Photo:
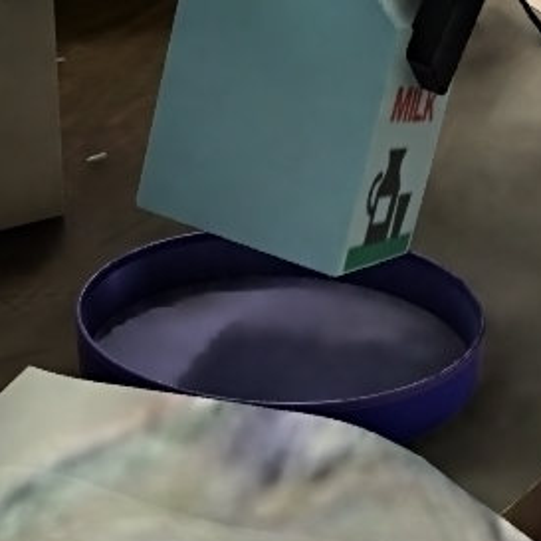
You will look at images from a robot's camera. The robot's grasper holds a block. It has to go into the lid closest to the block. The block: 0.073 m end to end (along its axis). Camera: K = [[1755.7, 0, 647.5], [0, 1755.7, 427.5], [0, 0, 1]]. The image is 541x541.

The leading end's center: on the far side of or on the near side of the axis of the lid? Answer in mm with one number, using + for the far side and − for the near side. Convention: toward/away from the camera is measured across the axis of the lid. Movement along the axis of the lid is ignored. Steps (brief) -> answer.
Leading end at (278, 231), lid at (284, 307)
Gap along the axis ≈ 17.3 mm
Pushed straight in, it lands at (277, 299)
Its miss has a component of 7.7 px to the far side
Scale that way ≈ 1.87 px/mm
Offset = 7.7 / 1.87 = 4.1 mm
Answer: +4.1

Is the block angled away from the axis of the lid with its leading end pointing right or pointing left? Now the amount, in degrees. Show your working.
Leading end at (278, 231)
50 mm back along its center line: (335, 20)
If it were straight, that would be at (281, 20)
The difference has a component of 54.6 px right
At about 4.62 px/mm, that's 54.6 / 4.62 = 11.8 mm
Its upper end leans asin(11.8 / 50) = 14° that way, so its leading end points left
Answer: Left, 14°

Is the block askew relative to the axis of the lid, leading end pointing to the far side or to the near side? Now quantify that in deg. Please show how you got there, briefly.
If it were straight, the block would be seen about 66° from end-on
It's seen about 78° from end-on
Its upper end leans 78 - 66 = 12° to the far side, so its leading end points to the near side
Answer: Near side, 12°

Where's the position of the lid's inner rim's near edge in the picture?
(283, 401)

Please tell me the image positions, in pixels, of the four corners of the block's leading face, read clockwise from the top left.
(133, 206), (225, 189), (407, 254), (338, 279)

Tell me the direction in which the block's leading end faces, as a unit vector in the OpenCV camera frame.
[-0.31, 0.92, 0.25]

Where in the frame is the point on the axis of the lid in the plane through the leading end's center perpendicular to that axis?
(286, 239)
